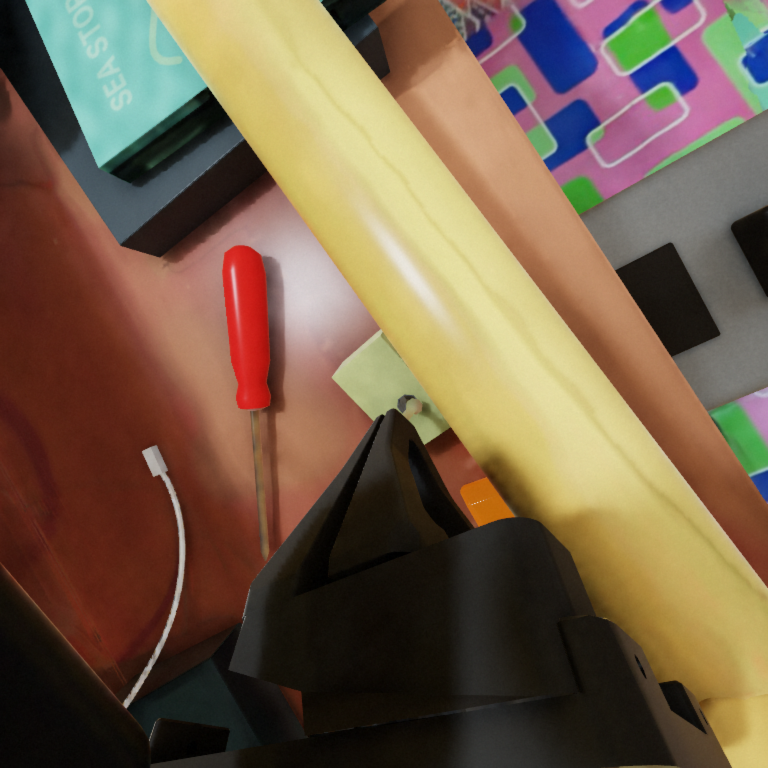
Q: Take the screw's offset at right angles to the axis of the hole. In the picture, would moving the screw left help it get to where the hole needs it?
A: Yes

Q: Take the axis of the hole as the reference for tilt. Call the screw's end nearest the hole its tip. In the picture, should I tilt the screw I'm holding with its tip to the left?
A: Yes

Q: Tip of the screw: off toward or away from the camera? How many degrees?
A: Away, 7°

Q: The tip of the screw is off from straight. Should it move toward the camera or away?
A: toward

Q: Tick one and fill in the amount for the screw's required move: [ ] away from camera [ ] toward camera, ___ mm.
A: Away from camera, 1.7 mm

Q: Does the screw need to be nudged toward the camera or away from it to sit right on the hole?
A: Away from it
